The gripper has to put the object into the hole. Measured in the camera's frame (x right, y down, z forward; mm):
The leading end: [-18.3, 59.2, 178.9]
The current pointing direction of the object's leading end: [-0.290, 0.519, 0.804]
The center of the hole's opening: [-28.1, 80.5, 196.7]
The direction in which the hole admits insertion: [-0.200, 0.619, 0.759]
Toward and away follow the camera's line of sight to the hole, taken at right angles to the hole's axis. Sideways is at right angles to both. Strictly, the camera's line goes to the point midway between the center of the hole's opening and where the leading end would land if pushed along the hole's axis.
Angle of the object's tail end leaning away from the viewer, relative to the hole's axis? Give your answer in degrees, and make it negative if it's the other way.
-4.7
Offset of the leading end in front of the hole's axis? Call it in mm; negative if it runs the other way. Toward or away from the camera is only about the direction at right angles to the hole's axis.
-6.0
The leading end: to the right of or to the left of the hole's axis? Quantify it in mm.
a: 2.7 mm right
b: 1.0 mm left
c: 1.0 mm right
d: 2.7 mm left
a
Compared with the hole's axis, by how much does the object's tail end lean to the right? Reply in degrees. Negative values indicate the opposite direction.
6.6
